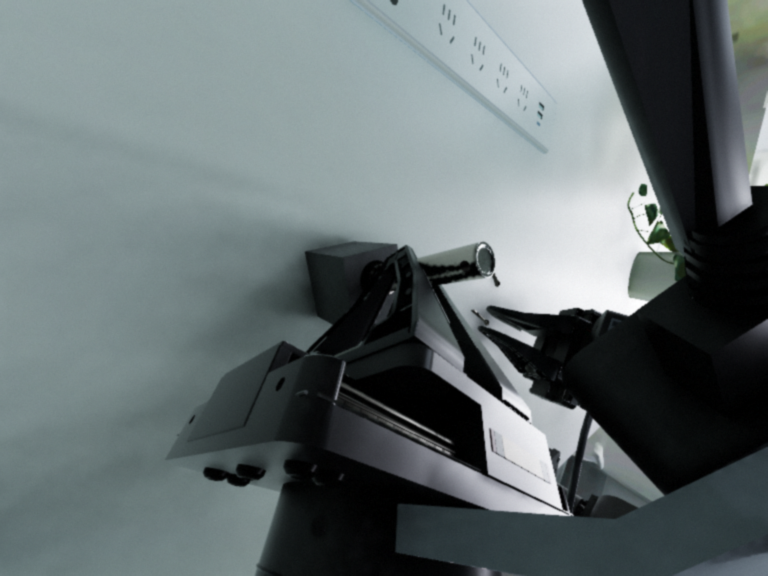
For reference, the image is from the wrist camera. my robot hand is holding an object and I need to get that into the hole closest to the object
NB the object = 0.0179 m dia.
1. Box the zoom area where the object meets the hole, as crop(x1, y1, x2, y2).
crop(310, 210, 480, 380)
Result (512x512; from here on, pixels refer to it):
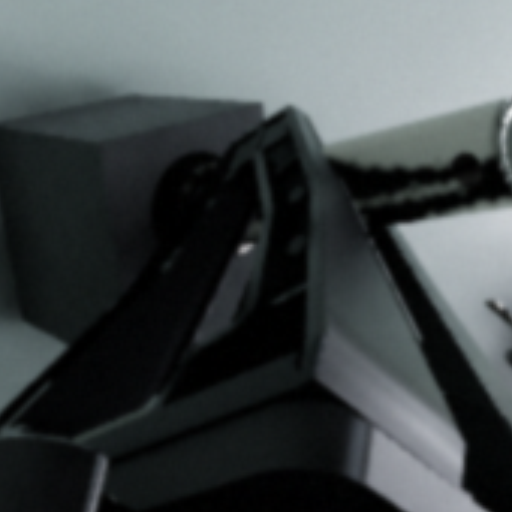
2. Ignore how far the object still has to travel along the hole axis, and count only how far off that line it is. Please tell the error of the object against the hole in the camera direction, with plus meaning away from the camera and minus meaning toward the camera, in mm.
+2.3 mm
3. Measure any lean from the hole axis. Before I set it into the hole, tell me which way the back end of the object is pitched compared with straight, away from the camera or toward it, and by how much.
Toward the camera by 2.7°
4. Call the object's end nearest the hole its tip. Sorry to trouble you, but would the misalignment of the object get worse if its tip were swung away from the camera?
Yes
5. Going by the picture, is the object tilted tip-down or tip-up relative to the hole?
tip-down
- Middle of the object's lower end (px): (216, 211)
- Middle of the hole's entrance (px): (198, 207)
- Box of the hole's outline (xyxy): [151, 151, 241, 263]
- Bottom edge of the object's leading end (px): (213, 259)
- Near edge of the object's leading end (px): (177, 203)
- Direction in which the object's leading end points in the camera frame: [-0.62, 0.10, 0.78]
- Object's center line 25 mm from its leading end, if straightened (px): (312, 233)
